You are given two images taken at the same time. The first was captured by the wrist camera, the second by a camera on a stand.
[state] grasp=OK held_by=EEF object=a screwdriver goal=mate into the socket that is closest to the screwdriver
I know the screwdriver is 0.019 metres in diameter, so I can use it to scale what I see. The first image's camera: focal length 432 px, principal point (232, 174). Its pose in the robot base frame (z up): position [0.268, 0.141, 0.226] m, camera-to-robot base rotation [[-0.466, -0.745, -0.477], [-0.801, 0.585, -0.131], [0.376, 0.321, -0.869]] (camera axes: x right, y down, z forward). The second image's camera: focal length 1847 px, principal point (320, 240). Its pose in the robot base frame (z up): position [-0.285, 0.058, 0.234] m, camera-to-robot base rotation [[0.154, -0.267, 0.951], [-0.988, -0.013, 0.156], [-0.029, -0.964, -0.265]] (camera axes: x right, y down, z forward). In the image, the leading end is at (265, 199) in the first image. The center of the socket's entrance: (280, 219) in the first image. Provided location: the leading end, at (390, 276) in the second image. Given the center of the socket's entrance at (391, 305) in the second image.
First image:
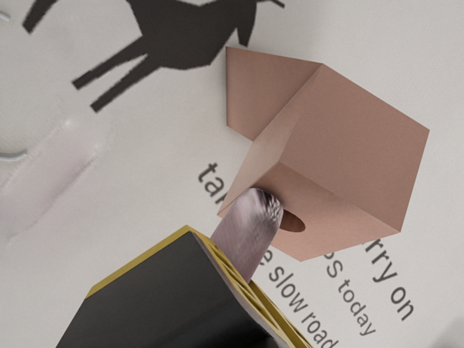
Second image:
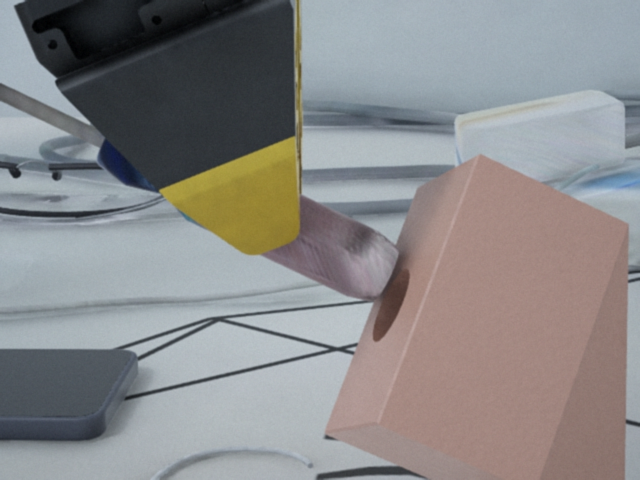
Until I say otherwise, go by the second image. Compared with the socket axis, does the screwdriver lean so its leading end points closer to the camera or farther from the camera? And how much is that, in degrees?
Closer, 7 deg

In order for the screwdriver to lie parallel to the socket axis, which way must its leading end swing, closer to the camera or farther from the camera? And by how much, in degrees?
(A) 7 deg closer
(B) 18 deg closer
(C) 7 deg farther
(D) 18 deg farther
C

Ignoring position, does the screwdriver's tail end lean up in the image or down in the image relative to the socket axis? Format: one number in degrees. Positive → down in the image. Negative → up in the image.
-1

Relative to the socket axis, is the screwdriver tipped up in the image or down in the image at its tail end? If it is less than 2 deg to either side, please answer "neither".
neither

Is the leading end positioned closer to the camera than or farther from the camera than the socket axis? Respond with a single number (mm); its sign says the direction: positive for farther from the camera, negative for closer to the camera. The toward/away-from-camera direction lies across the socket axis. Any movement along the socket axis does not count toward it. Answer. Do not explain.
13

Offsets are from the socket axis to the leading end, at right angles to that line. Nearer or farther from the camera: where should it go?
nearer
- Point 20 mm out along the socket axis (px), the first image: (261, 264)
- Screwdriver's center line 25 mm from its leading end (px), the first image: (232, 254)
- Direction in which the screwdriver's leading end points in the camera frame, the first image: [0.49, -0.73, 0.47]
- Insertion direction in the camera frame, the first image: [0.41, -0.81, 0.42]
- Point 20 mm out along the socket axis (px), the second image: (321, 274)
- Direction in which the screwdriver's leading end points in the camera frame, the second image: [0.90, 0.43, 0.07]
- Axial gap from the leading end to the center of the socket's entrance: 0 mm
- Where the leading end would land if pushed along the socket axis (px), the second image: (390, 276)
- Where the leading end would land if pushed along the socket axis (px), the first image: (265, 199)
